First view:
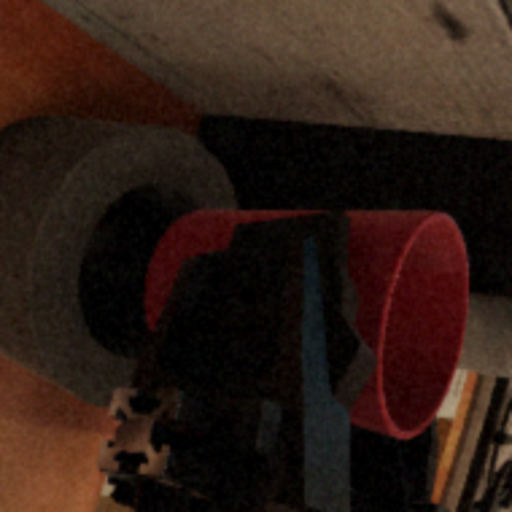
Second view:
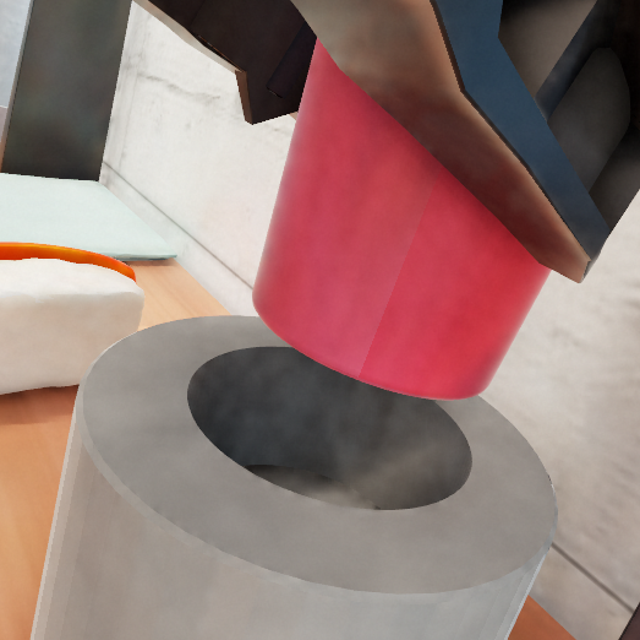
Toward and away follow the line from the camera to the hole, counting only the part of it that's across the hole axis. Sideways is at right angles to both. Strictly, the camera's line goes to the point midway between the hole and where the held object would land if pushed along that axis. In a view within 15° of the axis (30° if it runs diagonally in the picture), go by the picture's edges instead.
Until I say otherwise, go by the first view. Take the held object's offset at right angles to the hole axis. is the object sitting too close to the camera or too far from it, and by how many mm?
too far from the camera, 2 mm
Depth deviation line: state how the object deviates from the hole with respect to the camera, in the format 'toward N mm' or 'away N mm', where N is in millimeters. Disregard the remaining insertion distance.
away 2 mm
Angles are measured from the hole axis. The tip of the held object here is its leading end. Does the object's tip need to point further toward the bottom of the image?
No
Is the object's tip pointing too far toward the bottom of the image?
Yes
